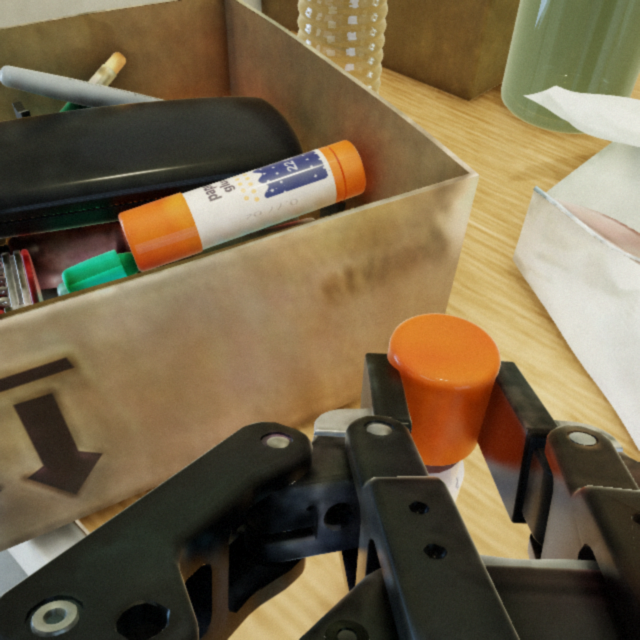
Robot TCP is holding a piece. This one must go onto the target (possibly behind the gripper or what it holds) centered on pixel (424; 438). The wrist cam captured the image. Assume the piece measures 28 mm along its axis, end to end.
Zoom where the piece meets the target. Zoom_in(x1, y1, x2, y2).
zoom_in(320, 300, 530, 510)
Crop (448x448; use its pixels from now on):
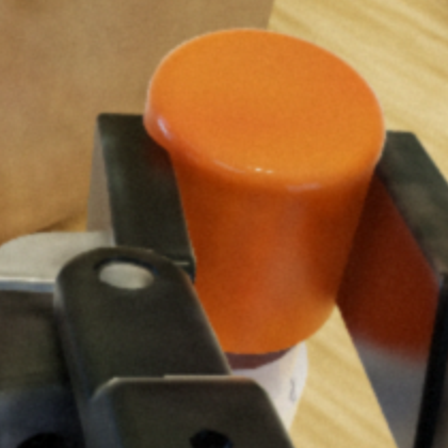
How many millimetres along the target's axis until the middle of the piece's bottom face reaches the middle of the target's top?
5.9 mm
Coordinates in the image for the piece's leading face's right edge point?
(337, 296)
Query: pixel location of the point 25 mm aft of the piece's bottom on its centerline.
(265, 116)
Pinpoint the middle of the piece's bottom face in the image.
(228, 268)
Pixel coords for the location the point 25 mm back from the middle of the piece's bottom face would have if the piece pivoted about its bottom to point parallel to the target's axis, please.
(261, 130)
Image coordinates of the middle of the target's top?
(222, 296)
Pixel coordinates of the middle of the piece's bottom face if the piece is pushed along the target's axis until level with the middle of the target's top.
(222, 296)
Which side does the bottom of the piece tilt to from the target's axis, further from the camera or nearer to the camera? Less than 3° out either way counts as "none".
nearer
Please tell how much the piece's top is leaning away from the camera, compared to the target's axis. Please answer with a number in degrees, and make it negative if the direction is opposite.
5
